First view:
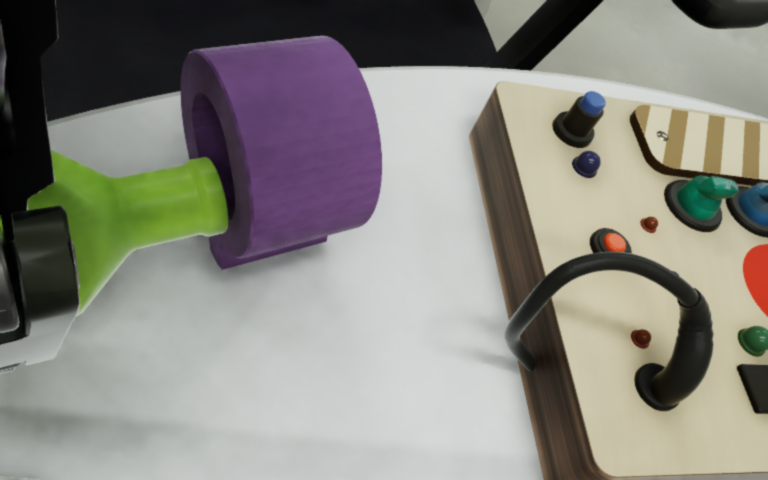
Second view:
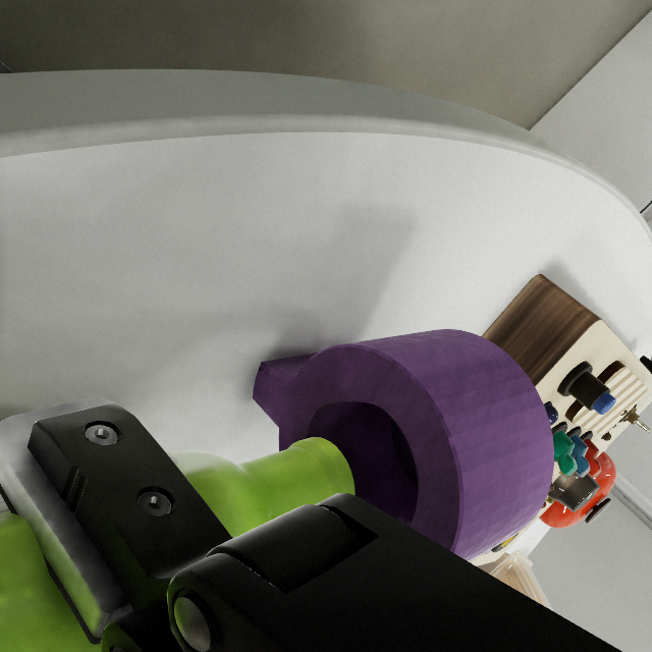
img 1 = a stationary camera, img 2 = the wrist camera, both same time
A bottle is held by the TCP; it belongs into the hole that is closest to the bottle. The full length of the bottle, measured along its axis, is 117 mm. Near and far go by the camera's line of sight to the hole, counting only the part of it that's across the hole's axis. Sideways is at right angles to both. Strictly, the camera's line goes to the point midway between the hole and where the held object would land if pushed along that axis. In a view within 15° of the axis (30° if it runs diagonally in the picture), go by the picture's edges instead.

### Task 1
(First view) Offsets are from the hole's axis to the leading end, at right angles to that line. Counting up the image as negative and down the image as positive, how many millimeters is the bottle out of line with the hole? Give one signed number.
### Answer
+9.9 mm

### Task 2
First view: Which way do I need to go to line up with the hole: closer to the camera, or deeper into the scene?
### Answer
Deeper into the scene.

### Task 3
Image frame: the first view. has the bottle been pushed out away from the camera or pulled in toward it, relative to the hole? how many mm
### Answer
pulled in toward the camera, 1.3 mm
